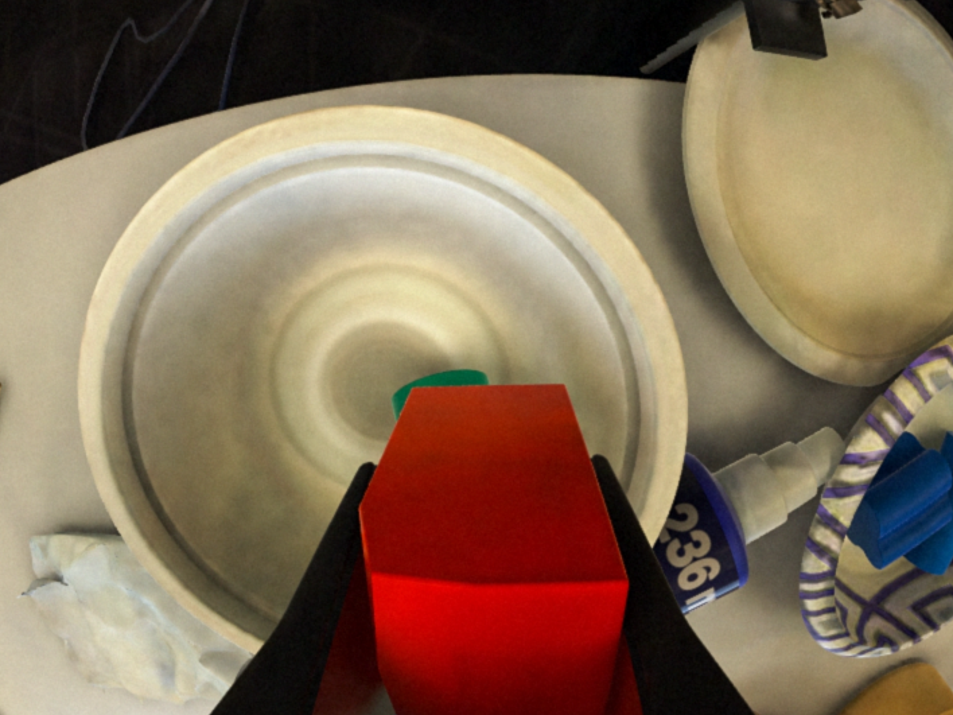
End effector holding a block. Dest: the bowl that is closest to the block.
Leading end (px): (490, 454)
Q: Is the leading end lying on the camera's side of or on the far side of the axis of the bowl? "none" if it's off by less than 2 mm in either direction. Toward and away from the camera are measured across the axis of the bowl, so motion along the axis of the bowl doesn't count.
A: Camera's side
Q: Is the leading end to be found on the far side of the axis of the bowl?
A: No
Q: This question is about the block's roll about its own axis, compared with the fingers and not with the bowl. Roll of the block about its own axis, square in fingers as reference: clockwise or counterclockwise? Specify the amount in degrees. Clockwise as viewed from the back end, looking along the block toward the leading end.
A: Clockwise, 1°
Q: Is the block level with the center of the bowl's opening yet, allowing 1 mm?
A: No
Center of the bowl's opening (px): (357, 459)
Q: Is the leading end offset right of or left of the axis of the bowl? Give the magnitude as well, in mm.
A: Right, 27.7 mm
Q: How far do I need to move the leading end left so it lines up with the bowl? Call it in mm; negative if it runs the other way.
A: 27.7
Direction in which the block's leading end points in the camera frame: [0.07, -0.42, 0.91]
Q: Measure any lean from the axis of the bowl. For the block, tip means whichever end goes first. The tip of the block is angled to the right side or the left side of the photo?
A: It is angled to the right side.
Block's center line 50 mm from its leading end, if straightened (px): (508, 629)
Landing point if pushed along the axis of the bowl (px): (486, 425)
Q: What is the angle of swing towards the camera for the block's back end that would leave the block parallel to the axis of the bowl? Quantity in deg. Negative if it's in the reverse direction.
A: 1
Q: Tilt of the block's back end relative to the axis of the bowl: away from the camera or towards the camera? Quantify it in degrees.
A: Away, 1°
